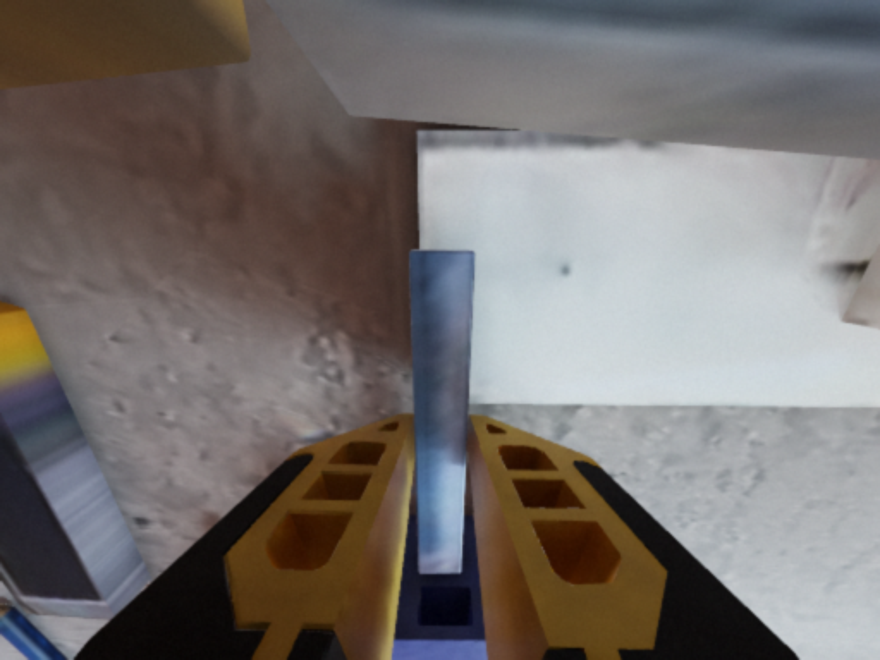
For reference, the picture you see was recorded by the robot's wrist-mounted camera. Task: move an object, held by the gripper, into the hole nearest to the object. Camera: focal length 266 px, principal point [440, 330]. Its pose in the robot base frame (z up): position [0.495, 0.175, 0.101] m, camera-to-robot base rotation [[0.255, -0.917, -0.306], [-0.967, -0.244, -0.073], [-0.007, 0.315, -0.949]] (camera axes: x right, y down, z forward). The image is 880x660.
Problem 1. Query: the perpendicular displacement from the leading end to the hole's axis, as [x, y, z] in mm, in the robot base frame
[0.5, -2.1, 7.9]
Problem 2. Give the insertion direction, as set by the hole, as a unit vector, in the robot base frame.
[-0.97, -0.26, 0.00]
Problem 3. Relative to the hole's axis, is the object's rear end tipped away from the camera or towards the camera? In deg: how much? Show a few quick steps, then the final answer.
If it were straight, the object would be seen about 30° from end-on
It's seen about 31° from end-on
Its rear end leans 31 - 30 = 1° away from the camera, so its leading end points towards the camera
Final answer: 1° away
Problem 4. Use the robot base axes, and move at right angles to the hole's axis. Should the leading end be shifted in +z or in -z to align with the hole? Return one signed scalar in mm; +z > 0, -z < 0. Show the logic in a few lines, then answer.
Move right ≈ 2.2 mm, along [0.26, -0.97, 0.00]
Move away from the camera ≈ -7.9 mm, along [0.00, 0.00, -1.00]
z: 2.2 × 0.0 + -7.9 × -1.0 = 7.9 mm
Final answer: 7.9
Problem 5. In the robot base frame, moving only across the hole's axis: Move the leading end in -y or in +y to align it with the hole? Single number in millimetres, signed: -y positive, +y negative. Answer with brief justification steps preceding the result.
Move right ≈ 2.2 mm, along [0.26, -0.97, 0.00]
Move away from the camera ≈ -7.9 mm, along [0.00, 0.00, -1.00]
y: 2.2 × -0.97 + -7.9 × 0.0 = -2.1 mm
Final answer: 2.1
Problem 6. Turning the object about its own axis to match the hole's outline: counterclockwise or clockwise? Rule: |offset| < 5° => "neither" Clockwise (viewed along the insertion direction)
neither
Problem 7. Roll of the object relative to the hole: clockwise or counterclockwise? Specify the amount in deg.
1° counterclockwise
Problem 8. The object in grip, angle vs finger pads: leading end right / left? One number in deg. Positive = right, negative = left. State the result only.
0
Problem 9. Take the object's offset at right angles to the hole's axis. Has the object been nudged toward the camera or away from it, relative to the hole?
Away from it
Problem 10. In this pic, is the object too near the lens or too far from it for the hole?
Too far
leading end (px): [439, 563]
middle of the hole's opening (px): [445, 605]
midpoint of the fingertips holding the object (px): [440, 425]
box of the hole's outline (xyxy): [417, 586, 473, 626]
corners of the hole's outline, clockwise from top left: [419, 586], [470, 587], [473, 626], [417, 625]
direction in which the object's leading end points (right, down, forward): [0.00, 0.95, 0.31]
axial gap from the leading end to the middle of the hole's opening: 11.0 mm
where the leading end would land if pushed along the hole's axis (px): [439, 580]
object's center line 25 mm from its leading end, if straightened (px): [439, 518]
